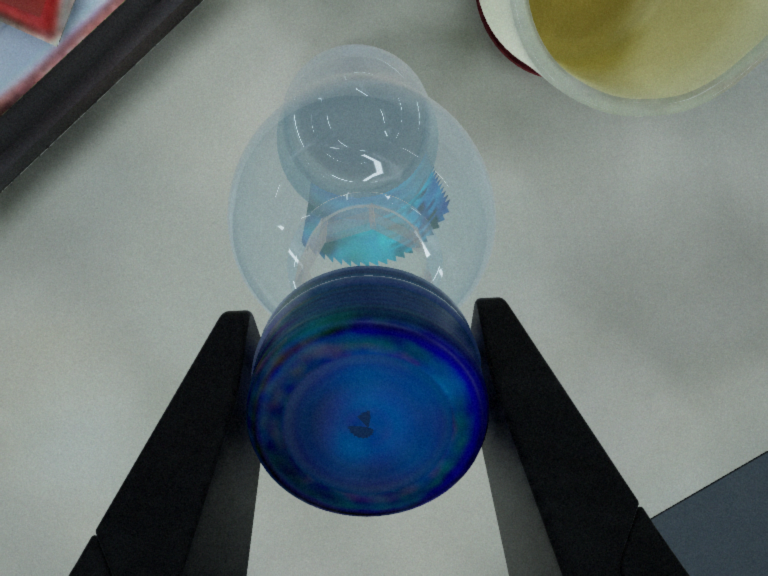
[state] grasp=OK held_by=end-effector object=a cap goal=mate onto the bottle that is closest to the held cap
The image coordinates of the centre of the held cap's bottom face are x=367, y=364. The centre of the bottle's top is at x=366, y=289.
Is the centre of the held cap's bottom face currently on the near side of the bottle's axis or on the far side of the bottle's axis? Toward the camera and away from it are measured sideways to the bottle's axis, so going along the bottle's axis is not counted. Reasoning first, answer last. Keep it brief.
Leading end at x=367, y=364, bottle at x=366, y=289
Gap along the axis ≈ 31.3 mm
Pushed straight on, it lands at x=363, y=280
Its miss has a component of 9.0 px to the near side
Scale that way ≈ 4.74 px/mm
Offset = 9.0 / 4.74 = 1.9 mm
Final answer: near side
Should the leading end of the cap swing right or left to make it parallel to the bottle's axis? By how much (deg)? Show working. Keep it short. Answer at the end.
Leading end at x=367, y=364
10 mm back along its center line: x=368, y=402
If it were straight, that would be at x=369, y=402
The difference has a component of 1.4 px left
At about 7.39 px/mm, that's 1.4 / 7.39 = 0.2 mm
Its rear end leans asin(0.2 / 10) = 1° that way, so its leading end points right
Final answer: left, 1 deg
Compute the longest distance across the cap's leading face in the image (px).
217 px
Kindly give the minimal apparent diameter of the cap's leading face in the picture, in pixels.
187 px
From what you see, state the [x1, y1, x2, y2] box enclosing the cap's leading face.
[259, 264, 475, 451]
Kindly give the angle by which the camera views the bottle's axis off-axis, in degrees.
24 deg
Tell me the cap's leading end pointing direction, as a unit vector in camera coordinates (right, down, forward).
[-0.03, -0.41, 0.91]
